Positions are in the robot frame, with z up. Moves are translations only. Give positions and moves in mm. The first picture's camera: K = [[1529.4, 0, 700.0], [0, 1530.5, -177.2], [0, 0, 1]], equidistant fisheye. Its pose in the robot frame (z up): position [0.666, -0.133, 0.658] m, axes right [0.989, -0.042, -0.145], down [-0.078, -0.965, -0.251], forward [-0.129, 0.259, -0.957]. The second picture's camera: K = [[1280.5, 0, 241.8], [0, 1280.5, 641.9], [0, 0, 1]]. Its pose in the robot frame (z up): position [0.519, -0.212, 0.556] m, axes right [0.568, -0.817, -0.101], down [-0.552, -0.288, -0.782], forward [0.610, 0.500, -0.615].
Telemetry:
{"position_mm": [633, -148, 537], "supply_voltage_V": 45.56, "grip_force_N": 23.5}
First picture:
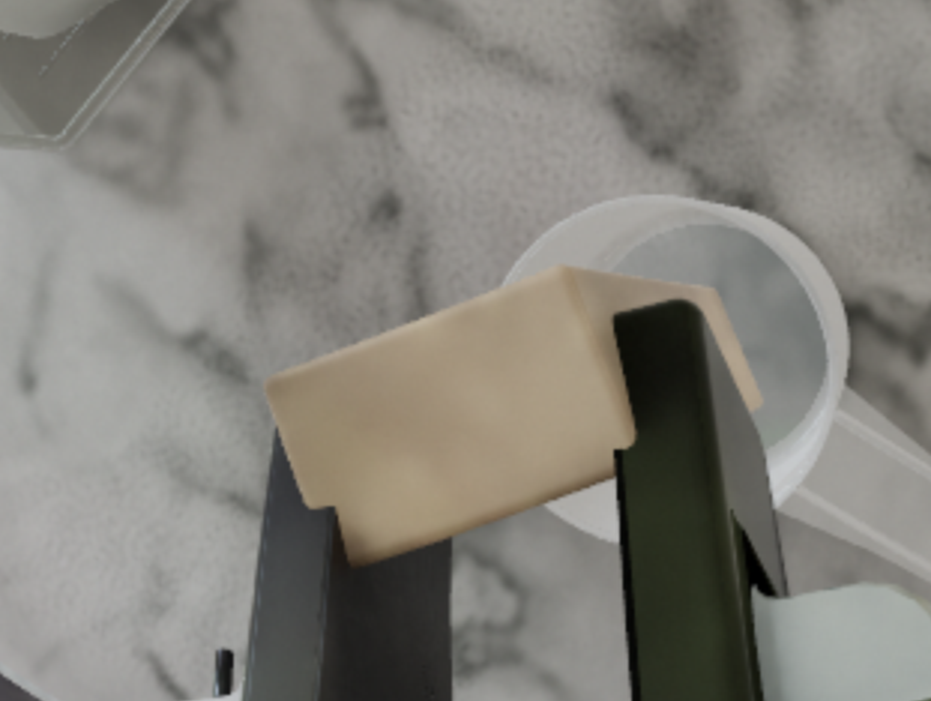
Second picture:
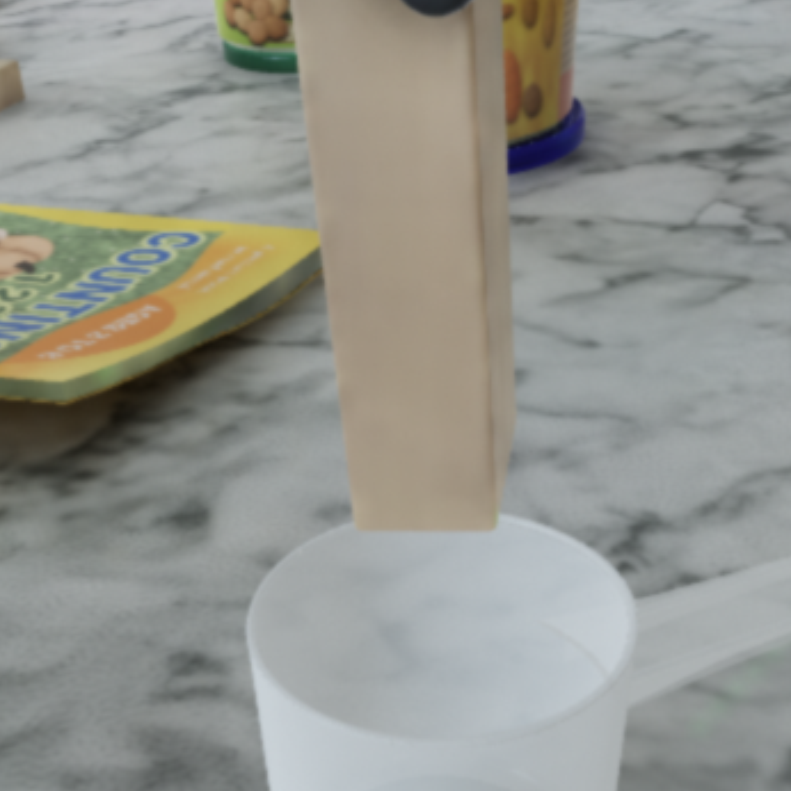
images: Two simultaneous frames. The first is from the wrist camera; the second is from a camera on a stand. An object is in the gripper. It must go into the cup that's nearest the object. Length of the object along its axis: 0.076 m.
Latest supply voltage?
45.56 V
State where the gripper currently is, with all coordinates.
[633, -148, 537]
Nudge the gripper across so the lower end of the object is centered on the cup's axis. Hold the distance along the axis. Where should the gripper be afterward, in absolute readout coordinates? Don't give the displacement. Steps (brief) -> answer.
Now at [633, -148, 537]
Move by [-2, -1, 0]
x: 633 - 2 = 631
y: -148 - 1 = -149
z: 537 + 0 = 537
=> [631, -149, 537]
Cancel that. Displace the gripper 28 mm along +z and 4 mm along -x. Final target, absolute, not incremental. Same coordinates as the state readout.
[629, -148, 565]
